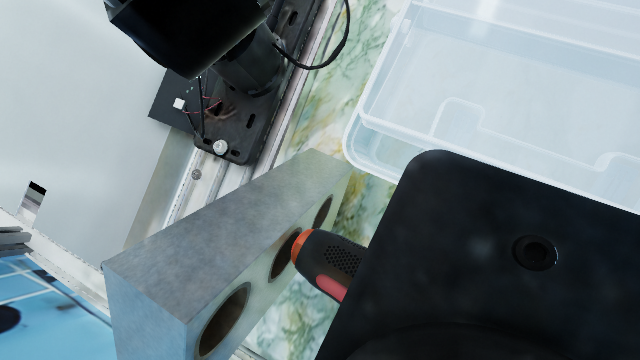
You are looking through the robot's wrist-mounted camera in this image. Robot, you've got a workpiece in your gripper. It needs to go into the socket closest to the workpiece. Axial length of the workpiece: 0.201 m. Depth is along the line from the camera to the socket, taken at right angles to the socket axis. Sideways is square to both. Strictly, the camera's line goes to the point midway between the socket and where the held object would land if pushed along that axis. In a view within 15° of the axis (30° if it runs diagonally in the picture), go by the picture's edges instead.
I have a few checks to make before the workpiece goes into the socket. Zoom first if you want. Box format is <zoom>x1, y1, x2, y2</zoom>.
<zoom>250, 120, 420, 290</zoom>
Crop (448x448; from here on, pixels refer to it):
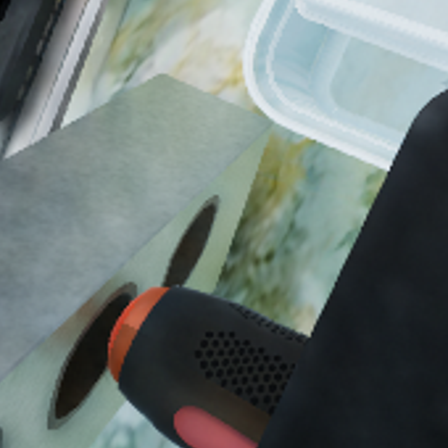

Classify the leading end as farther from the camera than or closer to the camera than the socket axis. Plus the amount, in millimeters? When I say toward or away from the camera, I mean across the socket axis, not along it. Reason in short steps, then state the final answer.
Leading end at (122, 322), socket at (94, 354)
Gap along the axis ≈ 5.4 mm
Pushed straight in, it lands at (99, 309)
Its miss has a component of 17.8 px closer to the camera
Scale that way ≈ 1.27 px/mm
Offset = 17.8 / 1.27 = 14.0 mm
Answer: 14.0 mm closer

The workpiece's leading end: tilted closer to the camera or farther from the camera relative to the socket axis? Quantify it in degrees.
1° farther
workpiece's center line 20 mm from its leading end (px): (209, 371)
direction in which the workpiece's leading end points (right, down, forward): [-0.86, -0.42, 0.28]
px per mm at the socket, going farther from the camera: 1.2
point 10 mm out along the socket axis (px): (133, 377)
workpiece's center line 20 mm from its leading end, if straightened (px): (209, 370)
